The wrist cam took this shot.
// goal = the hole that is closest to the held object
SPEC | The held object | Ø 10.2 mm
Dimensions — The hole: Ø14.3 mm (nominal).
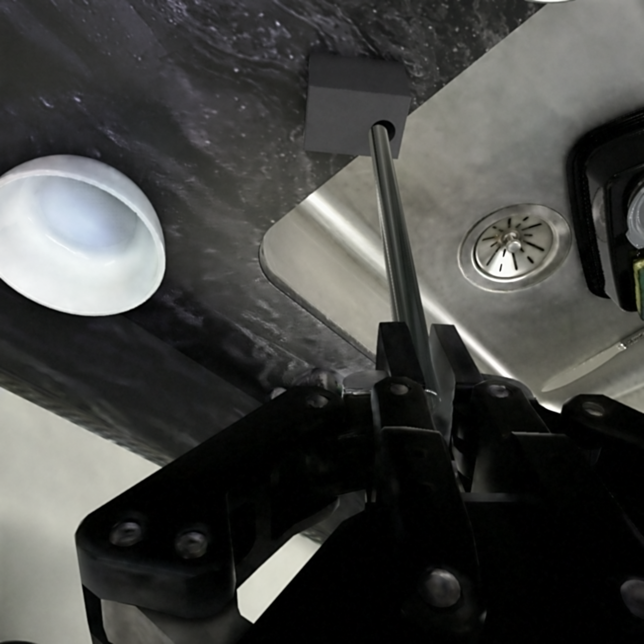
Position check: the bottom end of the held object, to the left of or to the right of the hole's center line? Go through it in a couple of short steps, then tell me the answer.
Leading end at (377, 134), hole at (382, 132)
Gap along the axis ≈ 6.4 mm
Pushed straight in, it lands at (377, 128)
Its miss has a component of 4.9 px left
Scale that way ≈ 1.82 px/mm
Offset = 4.9 / 1.82 = 2.7 mm
=> Left
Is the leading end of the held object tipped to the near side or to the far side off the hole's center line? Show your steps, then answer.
If it were straight, the held object would be seen about 27° from end-on
It's seen about 19° from end-on
Its rear end leans 27 - 19 = 8° to the near side, so its leading end points to the far side
=> Far side
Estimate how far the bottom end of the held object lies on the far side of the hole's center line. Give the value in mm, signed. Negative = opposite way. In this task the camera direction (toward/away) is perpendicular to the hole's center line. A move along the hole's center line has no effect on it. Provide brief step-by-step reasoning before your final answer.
Leading end at (377, 134), hole at (382, 132)
Gap along the axis ≈ 6.4 mm
Pushed straight in, it lands at (377, 128)
Its miss has a component of 4.4 px to the near side
Scale that way ≈ 1.67 px/mm
Offset = 4.4 / 1.67 = 2.6 mm
=> -2.6
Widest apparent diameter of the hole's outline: 26 px
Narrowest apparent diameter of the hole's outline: 24 px
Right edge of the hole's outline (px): (395, 129)
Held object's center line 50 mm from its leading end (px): (383, 169)
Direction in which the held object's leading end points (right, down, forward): [0.02, -0.59, 0.81]
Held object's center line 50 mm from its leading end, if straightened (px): (384, 182)
